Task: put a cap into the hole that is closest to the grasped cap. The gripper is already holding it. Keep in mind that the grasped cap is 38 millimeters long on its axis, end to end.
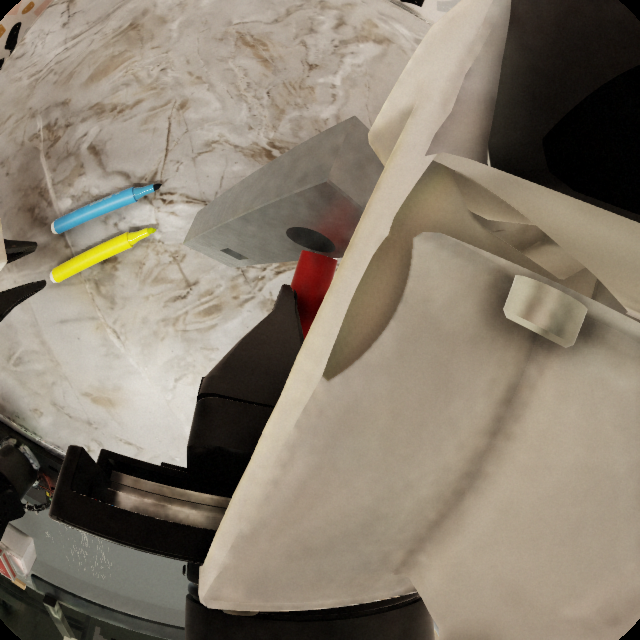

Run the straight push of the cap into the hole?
No. Swing the cap's tail end 4 degrees left and 15 degrees closer to the camera, pivoting on its leading end. Shift the cap 5.7 mm left and 4.1 mm closer to the camera. Then push it straight in.
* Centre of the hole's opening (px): (310, 240)
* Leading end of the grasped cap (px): (319, 255)
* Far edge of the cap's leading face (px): (318, 256)
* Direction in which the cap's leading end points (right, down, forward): [0.28, -0.95, -0.14]
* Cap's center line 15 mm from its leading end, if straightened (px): (307, 288)
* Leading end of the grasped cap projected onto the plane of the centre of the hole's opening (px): (322, 248)
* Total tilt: 16 degrees
